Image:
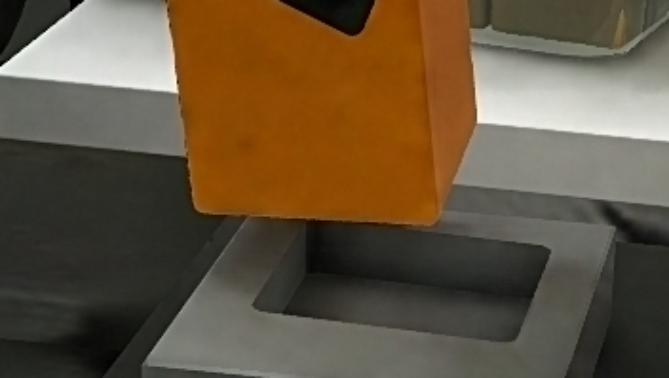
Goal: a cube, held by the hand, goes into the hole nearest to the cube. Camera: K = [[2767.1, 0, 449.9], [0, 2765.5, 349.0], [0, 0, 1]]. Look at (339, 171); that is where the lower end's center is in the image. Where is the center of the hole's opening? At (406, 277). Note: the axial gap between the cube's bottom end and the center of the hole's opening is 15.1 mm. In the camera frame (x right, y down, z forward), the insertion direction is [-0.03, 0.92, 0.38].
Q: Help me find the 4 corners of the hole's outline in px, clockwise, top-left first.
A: (307, 218), (555, 240), (515, 342), (243, 316)

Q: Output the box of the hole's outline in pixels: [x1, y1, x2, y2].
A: [243, 218, 555, 342]

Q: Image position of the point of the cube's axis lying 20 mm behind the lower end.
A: (333, 86)

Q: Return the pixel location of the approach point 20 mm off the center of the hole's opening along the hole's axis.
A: (408, 189)

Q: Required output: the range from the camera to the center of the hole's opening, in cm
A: 59.4 cm

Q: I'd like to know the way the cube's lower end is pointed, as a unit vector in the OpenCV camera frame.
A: [0.06, 0.89, 0.45]

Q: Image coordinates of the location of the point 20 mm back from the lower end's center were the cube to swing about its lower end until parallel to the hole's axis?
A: (341, 84)

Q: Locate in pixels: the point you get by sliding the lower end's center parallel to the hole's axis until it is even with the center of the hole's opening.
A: (338, 235)

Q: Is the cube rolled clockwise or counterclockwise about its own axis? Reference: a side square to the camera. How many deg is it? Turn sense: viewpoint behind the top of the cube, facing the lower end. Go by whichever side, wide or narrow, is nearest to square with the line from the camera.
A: 13° clockwise

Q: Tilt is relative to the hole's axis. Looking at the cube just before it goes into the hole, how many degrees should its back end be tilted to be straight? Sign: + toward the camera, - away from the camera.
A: -4°

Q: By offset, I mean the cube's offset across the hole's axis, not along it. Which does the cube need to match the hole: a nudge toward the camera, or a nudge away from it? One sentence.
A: It needs a nudge toward the camera.

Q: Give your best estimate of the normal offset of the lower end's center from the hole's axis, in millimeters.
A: 29.0
